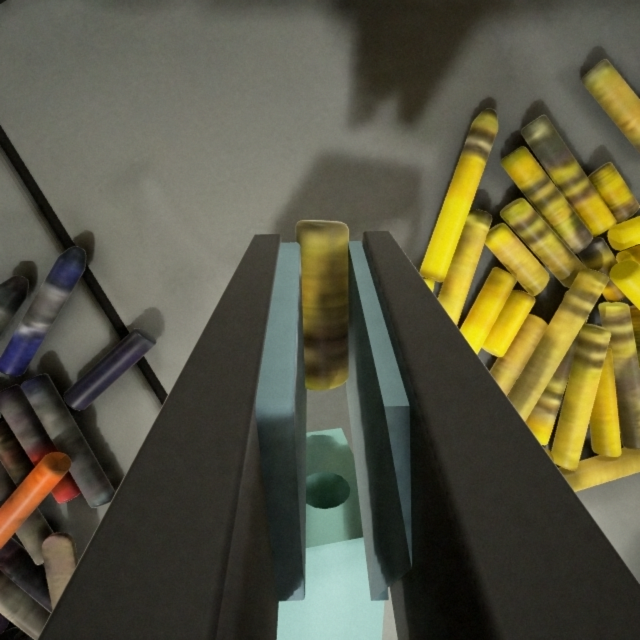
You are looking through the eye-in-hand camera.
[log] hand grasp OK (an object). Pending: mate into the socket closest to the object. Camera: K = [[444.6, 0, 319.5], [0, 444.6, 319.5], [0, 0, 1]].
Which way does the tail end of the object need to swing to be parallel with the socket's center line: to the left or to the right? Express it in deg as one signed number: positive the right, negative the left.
1
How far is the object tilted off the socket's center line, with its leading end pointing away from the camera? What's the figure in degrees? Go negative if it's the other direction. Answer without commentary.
-6
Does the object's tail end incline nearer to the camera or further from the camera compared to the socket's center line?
Further
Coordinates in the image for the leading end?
x=325, y=385
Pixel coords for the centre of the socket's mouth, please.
x=324, y=489
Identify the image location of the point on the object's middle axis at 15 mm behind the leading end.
x=324, y=299
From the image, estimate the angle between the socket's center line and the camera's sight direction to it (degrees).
47°
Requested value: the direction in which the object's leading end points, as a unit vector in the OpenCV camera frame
[0.02, 0.96, 0.27]
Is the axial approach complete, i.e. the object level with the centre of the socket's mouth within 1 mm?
No
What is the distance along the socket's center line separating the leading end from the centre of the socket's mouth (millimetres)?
22.6 mm
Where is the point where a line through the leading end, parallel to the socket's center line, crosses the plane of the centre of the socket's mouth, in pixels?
x=325, y=490
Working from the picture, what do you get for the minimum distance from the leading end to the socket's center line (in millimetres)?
0.3 mm
